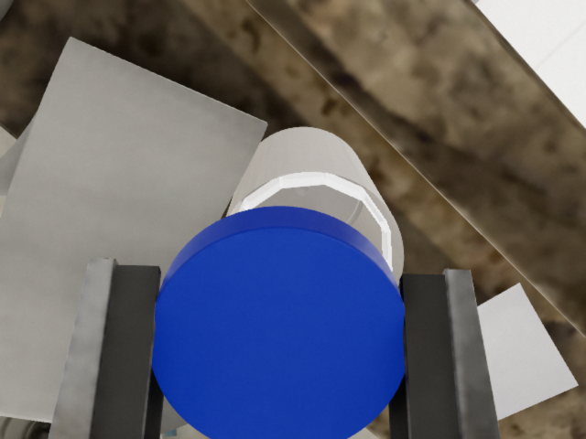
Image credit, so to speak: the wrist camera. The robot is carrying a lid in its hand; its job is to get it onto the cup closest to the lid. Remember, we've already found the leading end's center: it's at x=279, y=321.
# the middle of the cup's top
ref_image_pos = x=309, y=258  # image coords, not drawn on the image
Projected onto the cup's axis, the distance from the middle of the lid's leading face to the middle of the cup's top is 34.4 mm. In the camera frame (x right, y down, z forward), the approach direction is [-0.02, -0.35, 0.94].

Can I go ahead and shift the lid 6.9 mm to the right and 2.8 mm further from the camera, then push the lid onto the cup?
Yes. It's already straight, so go ahead.

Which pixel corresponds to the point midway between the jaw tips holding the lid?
x=280, y=282

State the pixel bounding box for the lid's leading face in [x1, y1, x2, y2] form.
[156, 206, 400, 423]

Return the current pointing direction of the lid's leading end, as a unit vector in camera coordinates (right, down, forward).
[-0.02, -0.35, 0.94]

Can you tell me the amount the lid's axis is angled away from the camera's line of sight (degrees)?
29

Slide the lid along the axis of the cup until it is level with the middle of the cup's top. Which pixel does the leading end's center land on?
x=279, y=249

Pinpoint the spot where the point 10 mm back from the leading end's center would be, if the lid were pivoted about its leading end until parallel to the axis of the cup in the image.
x=279, y=349

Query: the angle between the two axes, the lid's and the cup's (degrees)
0
